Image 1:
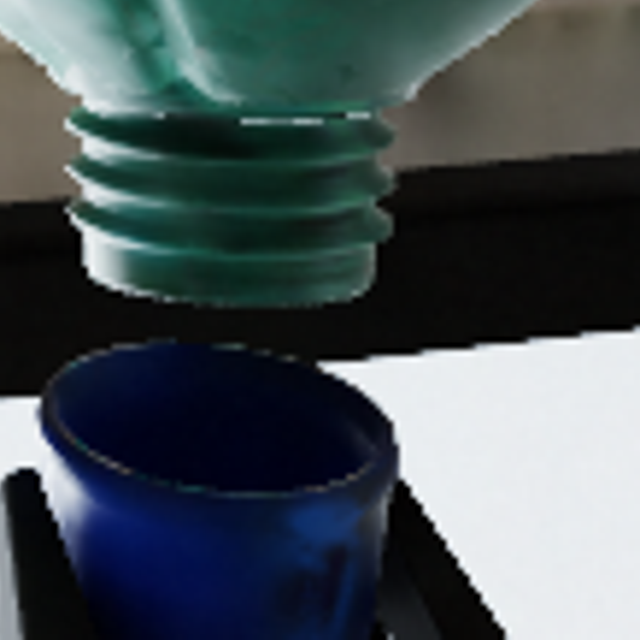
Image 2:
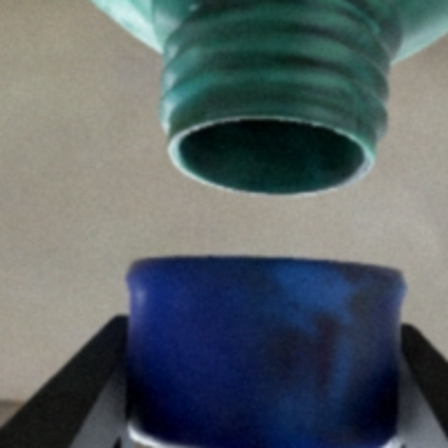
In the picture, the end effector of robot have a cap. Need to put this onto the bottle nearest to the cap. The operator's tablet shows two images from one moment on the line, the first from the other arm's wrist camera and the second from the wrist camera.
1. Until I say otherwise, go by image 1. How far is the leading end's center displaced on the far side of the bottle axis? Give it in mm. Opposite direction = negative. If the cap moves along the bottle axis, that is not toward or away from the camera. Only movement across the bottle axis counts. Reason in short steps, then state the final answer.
Image 1: leading end at (218, 417), bottle at (228, 275)
Image 2: leading end at (266, 268), bottle at (271, 159)
Let g be the gap along the axis, d the offset away from image 1's camera, and s the offset to the right in image 1
s ≈ -0.8 mm
In image 1 it looks 13.1 mm out along the axis: 0.98 g - 0.2 d = 13.1
In image 2 it looks 13.7 mm out along the axis: 0.92 g + 0.36 d - 0.14 s = 13.7
Solving: g = 13.8 mm, d = 2.4 mm
Answer: 2.4
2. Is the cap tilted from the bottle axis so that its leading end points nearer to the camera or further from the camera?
nearer
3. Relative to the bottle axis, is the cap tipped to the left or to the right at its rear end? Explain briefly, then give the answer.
Leading end at (218, 417)
20 mm back along its center line: (202, 615)
If it were straight, that would be at (214, 631)
The difference has a component of 11.7 px to the left
At about 10.51 px/mm, that's 11.7 / 10.51 = 1.1 mm
Its rear end leans asin(1.1 / 20) = 3° that way, so its leading end points to the right
Answer: left
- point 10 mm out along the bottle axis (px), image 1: (226, 382)
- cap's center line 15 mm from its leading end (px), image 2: (262, 395)
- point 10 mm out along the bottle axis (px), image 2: (267, 233)
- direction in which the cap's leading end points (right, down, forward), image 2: [0.04, -0.96, 0.28]
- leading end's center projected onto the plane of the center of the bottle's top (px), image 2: (271, 166)
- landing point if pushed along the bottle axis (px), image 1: (221, 269)
